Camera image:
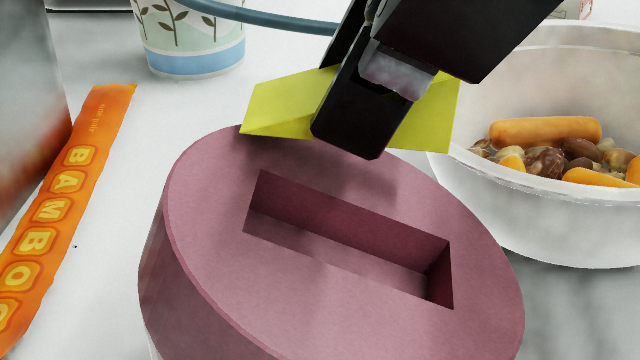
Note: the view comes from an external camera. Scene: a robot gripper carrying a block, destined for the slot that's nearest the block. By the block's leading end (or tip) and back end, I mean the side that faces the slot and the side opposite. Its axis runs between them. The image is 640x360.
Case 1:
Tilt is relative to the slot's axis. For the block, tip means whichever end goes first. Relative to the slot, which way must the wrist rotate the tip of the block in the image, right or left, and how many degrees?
Left, 17.3 degrees

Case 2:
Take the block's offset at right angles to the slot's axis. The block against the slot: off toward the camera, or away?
away

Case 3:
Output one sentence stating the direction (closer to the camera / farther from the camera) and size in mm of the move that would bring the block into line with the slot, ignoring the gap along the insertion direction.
Move it 30.0 mm closer to the camera.

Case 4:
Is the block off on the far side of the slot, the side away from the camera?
Yes

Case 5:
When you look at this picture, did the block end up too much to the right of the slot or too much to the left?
left

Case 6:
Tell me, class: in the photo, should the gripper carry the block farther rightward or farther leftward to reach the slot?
It should carry it farther rightward.

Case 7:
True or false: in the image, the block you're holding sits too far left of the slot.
True
